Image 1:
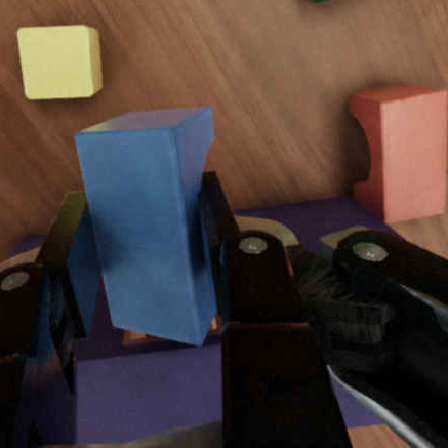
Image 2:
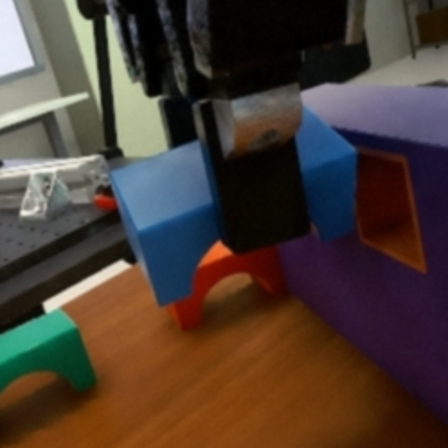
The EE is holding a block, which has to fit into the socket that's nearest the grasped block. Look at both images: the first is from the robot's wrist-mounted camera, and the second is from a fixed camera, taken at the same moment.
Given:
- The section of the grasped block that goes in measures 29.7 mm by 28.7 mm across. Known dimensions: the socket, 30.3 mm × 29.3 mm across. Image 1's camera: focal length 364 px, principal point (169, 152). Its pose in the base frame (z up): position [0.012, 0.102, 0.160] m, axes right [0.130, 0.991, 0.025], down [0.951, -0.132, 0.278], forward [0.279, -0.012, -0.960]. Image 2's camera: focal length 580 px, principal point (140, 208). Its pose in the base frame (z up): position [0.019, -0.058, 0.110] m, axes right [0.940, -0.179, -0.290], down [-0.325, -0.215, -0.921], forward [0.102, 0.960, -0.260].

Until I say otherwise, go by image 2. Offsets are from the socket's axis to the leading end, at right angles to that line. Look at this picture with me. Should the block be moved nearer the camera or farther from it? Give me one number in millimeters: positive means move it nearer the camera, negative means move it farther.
-3.6 mm

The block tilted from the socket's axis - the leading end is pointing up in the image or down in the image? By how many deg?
up, 1.5°

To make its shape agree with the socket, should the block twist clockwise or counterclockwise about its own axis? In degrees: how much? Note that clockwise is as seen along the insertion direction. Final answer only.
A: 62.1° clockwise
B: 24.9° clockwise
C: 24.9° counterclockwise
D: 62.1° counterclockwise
C

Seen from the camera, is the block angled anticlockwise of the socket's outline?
No

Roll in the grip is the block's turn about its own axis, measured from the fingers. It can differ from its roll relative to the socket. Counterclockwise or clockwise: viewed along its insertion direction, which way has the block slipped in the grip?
It has slipped clockwise in the grip.

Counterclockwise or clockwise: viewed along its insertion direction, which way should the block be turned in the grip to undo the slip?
It should be turned counterclockwise in the grip.

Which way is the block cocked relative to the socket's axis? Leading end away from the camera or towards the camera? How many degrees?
towards, 0.3°

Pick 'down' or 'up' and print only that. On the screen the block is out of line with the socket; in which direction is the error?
up
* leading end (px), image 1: (174, 303)
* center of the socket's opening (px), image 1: (172, 303)
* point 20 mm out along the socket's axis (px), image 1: (164, 256)
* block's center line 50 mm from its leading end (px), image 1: (151, 153)
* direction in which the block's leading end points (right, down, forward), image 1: [0.13, 0.96, 0.25]
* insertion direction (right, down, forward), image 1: [0.13, 0.95, 0.28]
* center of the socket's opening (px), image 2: (380, 204)
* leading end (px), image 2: (327, 165)
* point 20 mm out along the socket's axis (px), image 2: (318, 226)
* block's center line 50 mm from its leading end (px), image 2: (166, 227)
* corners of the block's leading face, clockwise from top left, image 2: (301, 99), (358, 149), (354, 232), (303, 177)
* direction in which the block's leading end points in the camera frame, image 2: [0.93, -0.35, 0.10]
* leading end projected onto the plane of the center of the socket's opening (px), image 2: (366, 151)
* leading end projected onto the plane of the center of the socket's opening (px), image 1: (179, 335)
